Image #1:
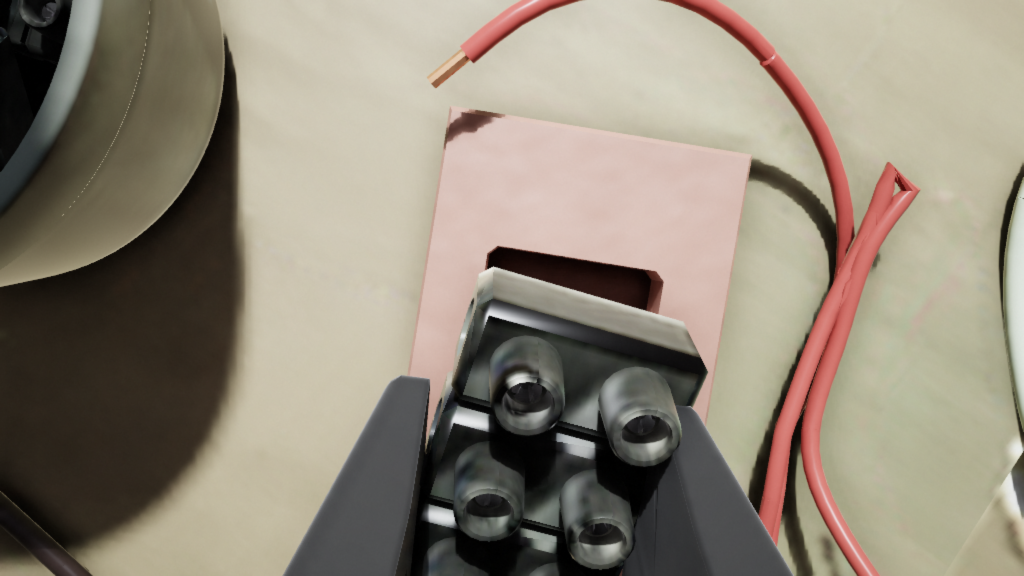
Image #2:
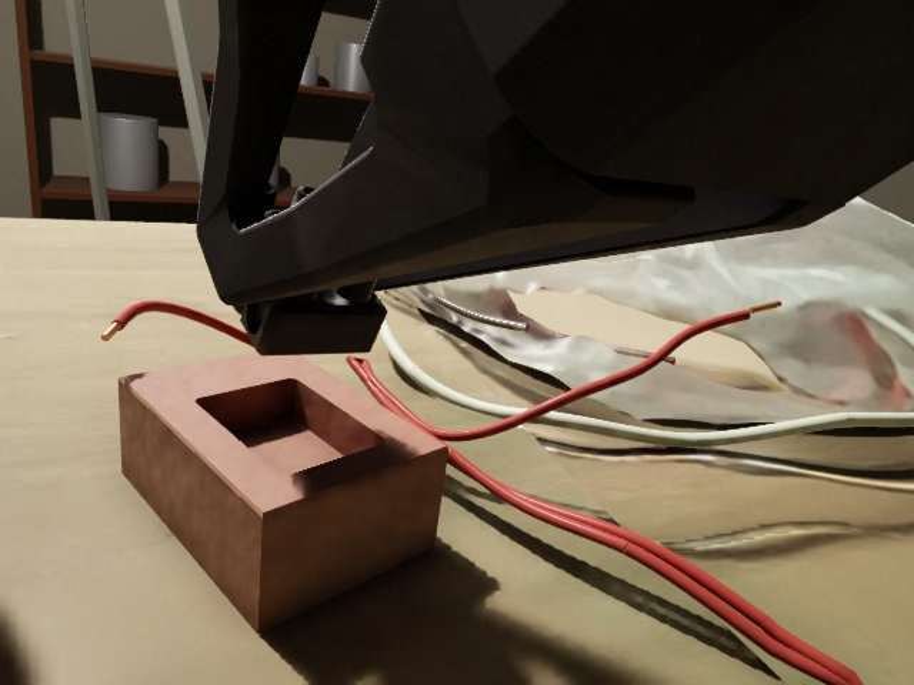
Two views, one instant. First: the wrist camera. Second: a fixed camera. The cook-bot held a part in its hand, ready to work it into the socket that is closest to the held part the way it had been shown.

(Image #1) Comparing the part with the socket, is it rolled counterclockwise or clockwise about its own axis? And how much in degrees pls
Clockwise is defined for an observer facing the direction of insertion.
clockwise, 8 degrees

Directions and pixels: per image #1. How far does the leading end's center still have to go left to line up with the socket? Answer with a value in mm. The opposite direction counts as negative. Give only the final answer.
-3.1

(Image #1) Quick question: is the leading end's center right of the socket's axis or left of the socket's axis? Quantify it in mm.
left, 3.1 mm

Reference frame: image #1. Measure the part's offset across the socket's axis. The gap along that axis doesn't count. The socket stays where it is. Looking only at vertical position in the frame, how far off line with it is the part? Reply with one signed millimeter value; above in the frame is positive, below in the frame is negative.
-0.7 mm

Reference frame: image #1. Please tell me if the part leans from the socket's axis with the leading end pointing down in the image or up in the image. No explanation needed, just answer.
up

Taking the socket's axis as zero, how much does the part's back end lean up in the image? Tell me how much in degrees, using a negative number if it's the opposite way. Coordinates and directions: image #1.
-19

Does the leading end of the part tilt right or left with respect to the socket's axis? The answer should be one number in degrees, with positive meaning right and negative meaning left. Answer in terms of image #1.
-1

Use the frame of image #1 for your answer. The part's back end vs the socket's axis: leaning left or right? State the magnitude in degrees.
right, 1 degree
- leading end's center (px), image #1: [537, 428]
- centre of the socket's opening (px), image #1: [556, 385]
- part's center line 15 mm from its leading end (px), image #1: [544, 518]
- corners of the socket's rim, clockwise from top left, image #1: [488, 244], [665, 272], [622, 525], [448, 496]
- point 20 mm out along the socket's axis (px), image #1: [565, 412]
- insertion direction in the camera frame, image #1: [0.00, -0.03, 1.00]
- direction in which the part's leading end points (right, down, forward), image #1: [-0.01, -0.36, 0.93]
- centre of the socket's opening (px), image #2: [288, 420]
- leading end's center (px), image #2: [284, 302]
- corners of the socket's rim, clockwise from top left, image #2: [191, 399], [293, 377], [389, 441], [281, 477]
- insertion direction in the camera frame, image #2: [-0.13, 0.93, 0.34]
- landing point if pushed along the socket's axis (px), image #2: [278, 426]
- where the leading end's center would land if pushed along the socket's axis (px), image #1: [532, 390]
